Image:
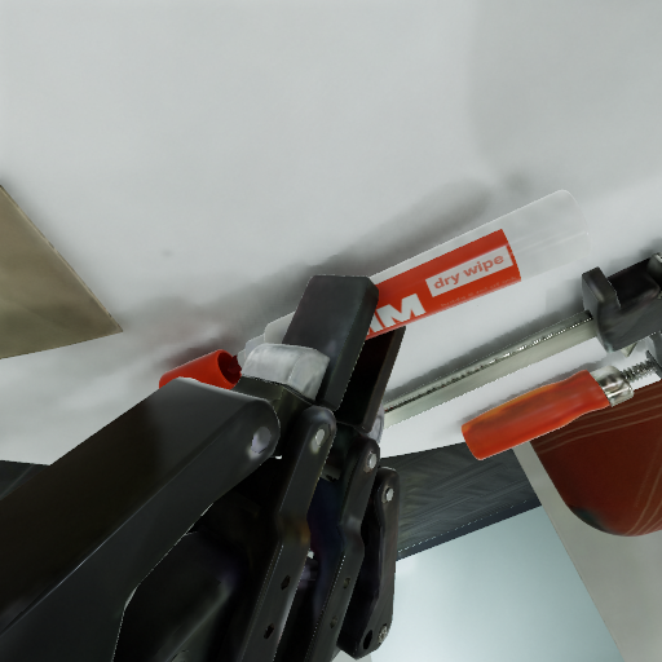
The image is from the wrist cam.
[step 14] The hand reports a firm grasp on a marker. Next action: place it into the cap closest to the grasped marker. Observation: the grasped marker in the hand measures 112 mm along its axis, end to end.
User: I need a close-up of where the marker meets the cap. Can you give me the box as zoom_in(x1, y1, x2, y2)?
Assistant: zoom_in(170, 330, 300, 460)
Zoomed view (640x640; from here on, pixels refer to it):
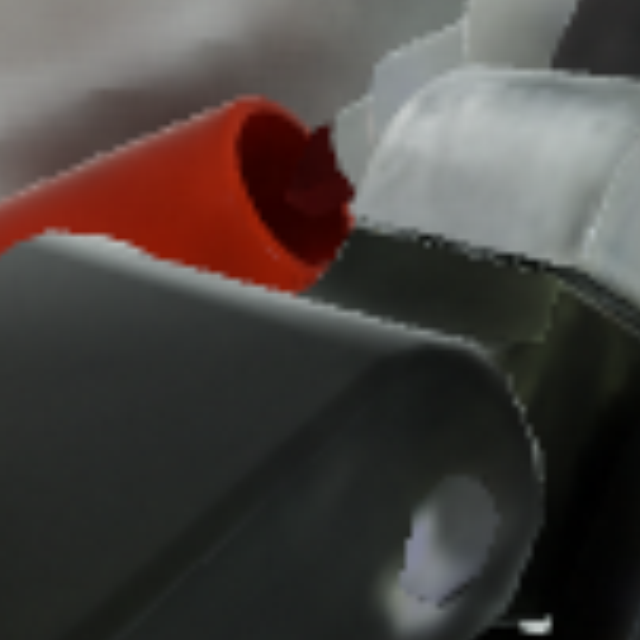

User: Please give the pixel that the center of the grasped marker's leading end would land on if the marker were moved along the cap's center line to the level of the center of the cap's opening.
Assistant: (295, 192)

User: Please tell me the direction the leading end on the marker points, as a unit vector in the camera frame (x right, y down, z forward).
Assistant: [-0.87, 0.36, 0.34]

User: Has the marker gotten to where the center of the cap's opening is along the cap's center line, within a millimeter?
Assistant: yes

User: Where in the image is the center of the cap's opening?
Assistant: (293, 187)

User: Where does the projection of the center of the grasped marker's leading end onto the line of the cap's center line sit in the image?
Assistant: (298, 185)

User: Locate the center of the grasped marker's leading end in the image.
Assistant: (299, 190)

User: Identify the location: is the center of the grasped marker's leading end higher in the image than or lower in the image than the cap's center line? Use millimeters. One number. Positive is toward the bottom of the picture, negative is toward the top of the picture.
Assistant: 0

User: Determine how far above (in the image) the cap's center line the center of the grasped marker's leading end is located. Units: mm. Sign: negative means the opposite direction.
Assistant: 0

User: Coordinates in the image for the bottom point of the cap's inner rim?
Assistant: (333, 263)

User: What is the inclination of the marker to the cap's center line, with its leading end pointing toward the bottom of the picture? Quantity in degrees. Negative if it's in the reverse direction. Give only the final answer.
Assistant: -4
